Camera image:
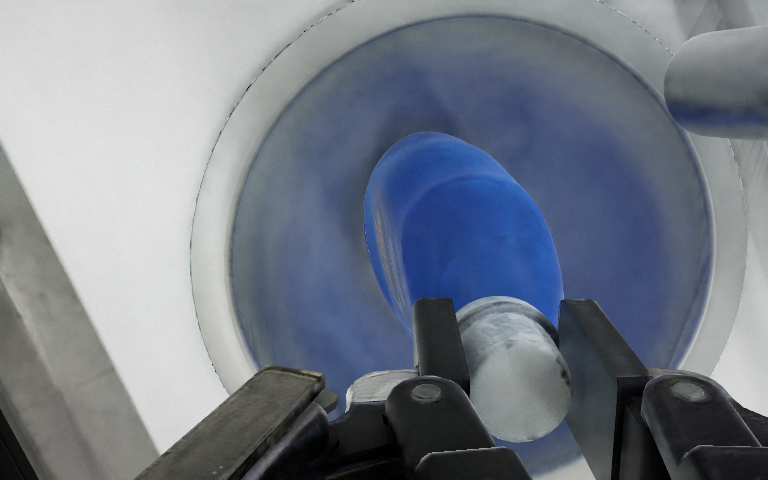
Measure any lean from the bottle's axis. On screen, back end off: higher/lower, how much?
Higher, 3°

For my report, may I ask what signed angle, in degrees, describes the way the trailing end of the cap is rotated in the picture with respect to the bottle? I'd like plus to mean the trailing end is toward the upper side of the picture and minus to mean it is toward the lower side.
+3°

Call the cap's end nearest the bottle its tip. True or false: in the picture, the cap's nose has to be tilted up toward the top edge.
True

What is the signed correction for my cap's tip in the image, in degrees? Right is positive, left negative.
-2°

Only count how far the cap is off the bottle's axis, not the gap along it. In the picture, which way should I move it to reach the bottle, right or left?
right

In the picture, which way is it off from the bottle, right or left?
left

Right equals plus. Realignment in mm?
7 mm

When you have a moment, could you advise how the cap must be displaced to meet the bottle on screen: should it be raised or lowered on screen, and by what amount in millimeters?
Raised, 1 mm

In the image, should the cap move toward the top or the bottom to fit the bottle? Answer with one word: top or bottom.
top
